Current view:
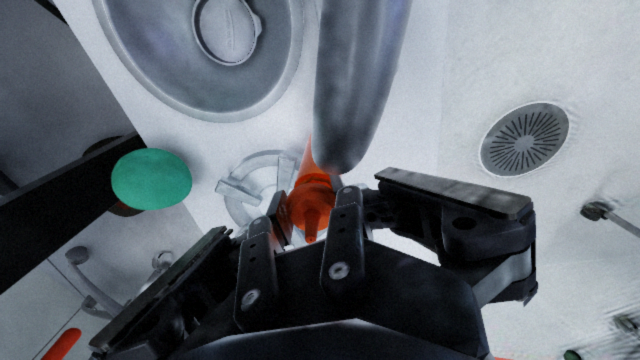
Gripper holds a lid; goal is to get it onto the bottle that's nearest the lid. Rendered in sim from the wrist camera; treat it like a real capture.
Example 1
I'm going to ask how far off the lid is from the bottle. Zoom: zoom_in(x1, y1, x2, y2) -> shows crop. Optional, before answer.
zoom_in(250, 140, 360, 250)
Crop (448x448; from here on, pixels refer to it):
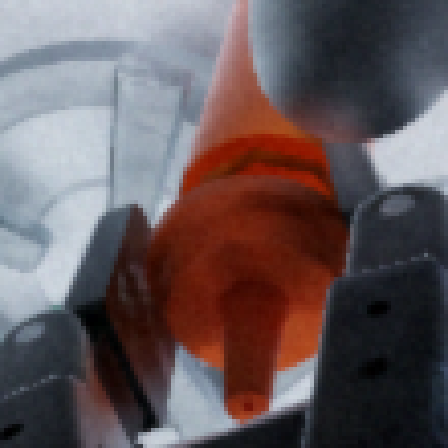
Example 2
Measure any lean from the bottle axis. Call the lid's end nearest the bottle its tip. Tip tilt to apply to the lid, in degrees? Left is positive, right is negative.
-5°
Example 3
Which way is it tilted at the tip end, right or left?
left
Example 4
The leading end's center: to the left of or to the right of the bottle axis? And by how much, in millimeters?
left, 2.2 mm
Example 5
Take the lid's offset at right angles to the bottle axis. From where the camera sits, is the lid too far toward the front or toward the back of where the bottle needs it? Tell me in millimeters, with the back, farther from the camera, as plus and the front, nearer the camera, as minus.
-2.8 mm
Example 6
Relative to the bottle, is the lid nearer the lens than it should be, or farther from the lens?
Nearer
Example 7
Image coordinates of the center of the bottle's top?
(271, 227)
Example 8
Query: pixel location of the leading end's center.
(254, 261)
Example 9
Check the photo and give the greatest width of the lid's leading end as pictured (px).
216 px
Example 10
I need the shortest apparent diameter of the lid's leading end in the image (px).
171 px
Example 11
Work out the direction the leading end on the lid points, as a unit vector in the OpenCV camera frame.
[-0.04, -0.53, 0.85]
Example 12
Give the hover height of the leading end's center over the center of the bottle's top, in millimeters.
13.7 mm
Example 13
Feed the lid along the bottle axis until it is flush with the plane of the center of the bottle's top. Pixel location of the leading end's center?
(260, 213)
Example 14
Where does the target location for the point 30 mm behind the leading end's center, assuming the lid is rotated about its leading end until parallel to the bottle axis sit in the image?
(238, 397)
